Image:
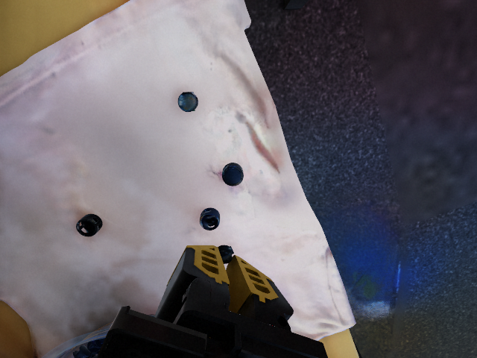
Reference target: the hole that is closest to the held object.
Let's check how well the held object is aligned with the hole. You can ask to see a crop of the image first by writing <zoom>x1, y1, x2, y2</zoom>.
<zoom>170, 200, 270, 300</zoom>
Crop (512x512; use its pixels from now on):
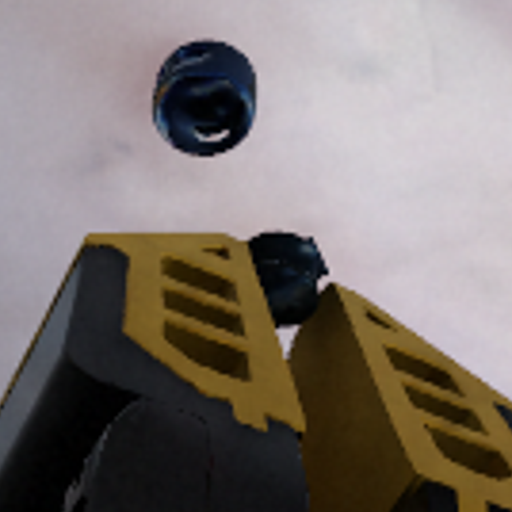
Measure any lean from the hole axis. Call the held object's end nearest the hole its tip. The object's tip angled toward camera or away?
toward
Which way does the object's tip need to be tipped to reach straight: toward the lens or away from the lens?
Away from the lens, by 11°.
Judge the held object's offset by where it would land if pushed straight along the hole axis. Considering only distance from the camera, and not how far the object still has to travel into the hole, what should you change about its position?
Move it closer to the camera
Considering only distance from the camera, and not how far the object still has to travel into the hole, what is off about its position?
It is too far from the camera
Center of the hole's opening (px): [202, 114]
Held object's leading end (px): [281, 260]
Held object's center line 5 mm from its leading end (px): [277, 286]
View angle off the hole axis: 31°
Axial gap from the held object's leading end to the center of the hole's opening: 11 mm
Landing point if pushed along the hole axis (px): [283, 217]
